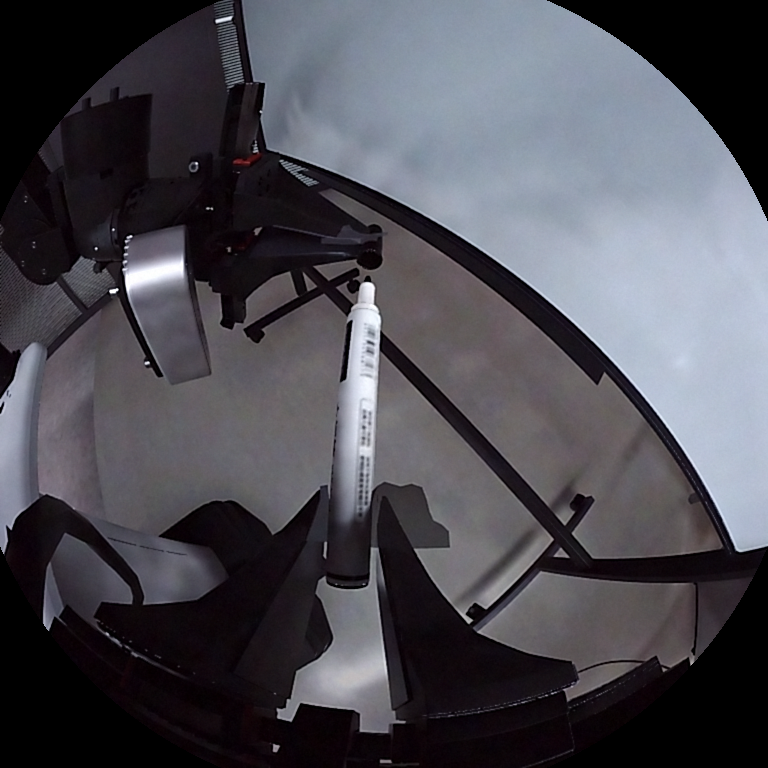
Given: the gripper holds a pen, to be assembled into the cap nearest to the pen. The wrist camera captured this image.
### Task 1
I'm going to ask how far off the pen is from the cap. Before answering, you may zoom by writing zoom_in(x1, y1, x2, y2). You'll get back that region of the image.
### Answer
zoom_in(310, 220, 410, 320)
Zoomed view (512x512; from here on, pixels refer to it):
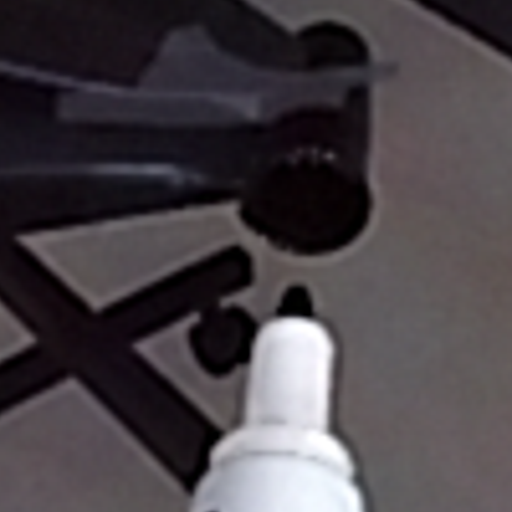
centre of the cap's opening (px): [306, 204]
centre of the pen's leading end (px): [298, 287]
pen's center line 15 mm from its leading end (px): [286, 401]
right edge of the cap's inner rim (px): [359, 211]
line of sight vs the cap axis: 33°
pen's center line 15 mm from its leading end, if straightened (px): [286, 381]
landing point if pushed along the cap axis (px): [311, 181]

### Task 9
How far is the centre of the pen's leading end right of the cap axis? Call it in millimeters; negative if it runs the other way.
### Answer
0

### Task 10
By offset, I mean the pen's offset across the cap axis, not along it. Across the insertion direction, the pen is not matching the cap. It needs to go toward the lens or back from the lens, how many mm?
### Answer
Back from the lens, 3 mm.

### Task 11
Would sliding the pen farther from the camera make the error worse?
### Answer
No

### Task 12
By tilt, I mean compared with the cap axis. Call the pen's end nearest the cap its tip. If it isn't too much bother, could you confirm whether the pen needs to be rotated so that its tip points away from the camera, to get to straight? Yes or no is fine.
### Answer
Yes

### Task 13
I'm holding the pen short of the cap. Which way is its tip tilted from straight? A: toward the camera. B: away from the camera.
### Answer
A
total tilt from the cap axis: 10°
